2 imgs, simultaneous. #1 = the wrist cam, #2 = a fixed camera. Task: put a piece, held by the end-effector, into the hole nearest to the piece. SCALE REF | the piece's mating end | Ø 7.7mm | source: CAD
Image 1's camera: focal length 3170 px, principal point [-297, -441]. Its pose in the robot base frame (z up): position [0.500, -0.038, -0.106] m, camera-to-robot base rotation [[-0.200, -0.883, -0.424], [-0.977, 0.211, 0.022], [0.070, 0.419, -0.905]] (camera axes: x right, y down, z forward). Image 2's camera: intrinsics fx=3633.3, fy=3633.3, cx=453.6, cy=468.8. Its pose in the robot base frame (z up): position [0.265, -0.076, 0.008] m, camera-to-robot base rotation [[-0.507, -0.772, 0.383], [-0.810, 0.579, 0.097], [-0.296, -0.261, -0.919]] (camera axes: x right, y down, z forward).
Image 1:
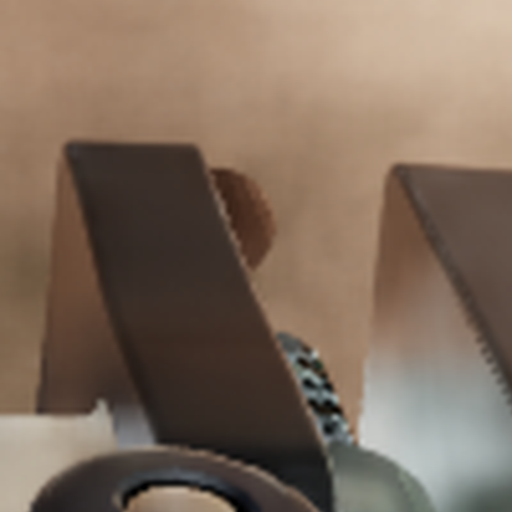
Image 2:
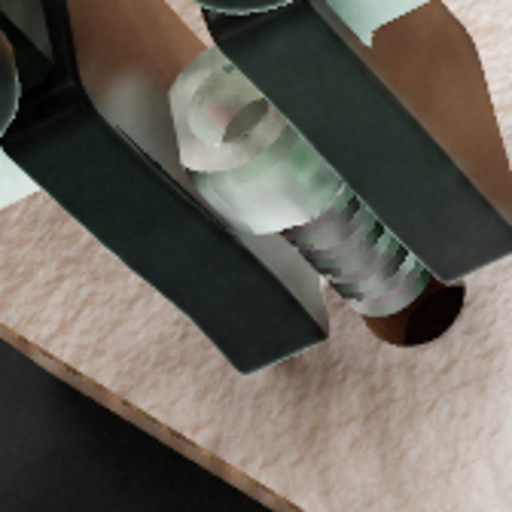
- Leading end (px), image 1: [256, 396]
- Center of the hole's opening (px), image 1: [198, 231]
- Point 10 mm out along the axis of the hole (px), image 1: [238, 346]
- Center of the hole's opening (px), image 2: [412, 293]
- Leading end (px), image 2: [387, 270]
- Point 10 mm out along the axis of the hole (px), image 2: [371, 252]
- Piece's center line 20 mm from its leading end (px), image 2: [262, 137]
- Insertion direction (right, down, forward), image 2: [0.30, 0.26, 0.92]
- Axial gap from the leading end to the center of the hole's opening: 11.1 mm
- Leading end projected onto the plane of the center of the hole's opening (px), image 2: [432, 315]
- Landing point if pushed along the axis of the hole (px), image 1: [211, 265]
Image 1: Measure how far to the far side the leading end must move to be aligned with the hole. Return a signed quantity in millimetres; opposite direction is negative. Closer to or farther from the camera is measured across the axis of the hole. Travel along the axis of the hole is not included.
-2.6
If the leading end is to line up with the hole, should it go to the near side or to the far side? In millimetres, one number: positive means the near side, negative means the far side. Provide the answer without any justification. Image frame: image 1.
+2.6
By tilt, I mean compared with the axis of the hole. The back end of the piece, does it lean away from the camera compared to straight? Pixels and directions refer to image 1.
No
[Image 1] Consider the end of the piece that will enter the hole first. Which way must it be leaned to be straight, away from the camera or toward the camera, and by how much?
Toward the camera, 14°
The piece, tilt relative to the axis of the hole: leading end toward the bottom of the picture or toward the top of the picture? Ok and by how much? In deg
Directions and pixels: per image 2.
Down, 11°
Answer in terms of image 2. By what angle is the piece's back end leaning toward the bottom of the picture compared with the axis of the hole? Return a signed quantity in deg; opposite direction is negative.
-11
